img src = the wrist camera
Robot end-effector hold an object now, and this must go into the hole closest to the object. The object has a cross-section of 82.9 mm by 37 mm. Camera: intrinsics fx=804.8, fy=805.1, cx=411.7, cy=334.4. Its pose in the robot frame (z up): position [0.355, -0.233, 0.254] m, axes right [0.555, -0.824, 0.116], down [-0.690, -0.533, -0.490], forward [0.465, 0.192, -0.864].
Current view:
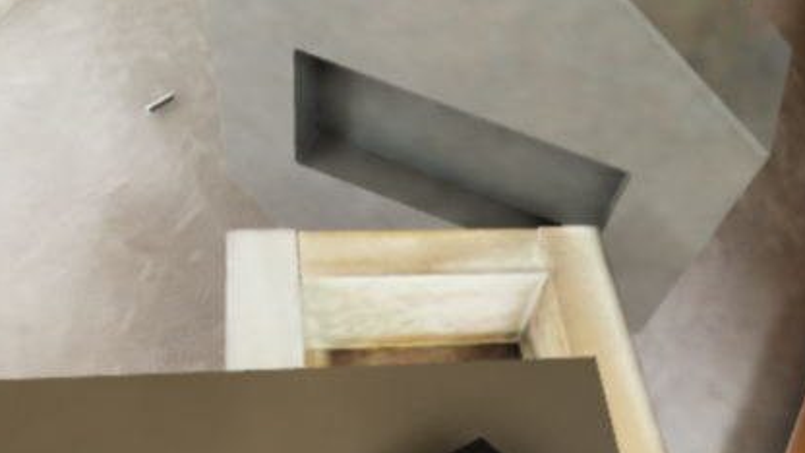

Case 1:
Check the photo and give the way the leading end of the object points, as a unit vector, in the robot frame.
[0.76, 0.65, -0.05]

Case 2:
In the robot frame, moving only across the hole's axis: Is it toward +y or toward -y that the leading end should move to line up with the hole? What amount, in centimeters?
+y, 0.37 cm

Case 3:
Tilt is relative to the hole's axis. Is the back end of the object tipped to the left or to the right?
right

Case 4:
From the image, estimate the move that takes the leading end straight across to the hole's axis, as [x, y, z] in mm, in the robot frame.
[-0.8, 3.7, -0.9]

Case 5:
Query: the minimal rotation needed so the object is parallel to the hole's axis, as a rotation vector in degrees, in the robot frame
[1, -3, -28]
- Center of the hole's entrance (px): (446, 167)
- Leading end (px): (410, 276)
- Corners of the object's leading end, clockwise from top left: (225, 227), (600, 223), (555, 314), (236, 323)
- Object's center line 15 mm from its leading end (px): (417, 329)
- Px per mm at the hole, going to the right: 3.8
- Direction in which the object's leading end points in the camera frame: [-0.12, -0.85, 0.52]
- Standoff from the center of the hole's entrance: 3.64 cm
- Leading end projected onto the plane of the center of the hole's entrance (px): (460, 170)
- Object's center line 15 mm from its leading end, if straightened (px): (386, 325)
